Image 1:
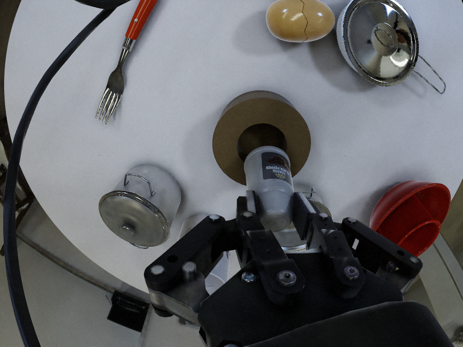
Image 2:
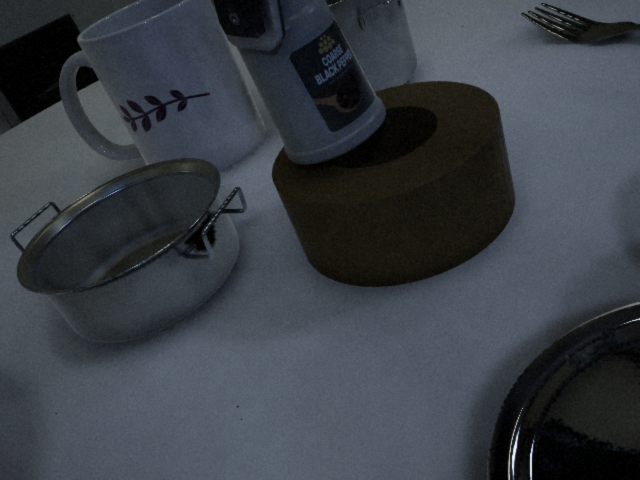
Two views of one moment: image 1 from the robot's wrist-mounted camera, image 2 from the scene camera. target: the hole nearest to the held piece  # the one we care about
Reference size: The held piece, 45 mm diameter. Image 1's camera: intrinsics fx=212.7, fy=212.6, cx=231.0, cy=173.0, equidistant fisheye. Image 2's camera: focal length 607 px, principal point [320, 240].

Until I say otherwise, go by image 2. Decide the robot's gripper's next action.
Tilt the held piece's tail end 7 degrees to the right and 2 degrees toward the viewer, pivoting on its leading end. Shift the held piece 0.017 m to the right and 0.004 m toward the viewer. Then slide it straight in.
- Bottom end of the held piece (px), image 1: [266, 164]
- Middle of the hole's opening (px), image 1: [262, 147]
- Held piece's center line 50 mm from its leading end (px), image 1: [271, 202]
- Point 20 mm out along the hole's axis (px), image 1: [263, 157]
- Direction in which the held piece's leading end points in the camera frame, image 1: [0.05, -0.63, 0.78]
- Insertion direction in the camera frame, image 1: [0.07, -0.53, 0.85]
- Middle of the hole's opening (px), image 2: [379, 135]
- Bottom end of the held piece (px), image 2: [337, 134]
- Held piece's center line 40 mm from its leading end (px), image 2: [293, 47]
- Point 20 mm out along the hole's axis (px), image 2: [366, 91]
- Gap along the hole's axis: 0.005 m
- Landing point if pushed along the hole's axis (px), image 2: [340, 145]
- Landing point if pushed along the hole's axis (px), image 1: [266, 162]
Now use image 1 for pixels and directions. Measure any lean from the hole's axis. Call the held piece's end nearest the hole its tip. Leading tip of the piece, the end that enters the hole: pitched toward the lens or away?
Toward the lens
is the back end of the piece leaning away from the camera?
yes
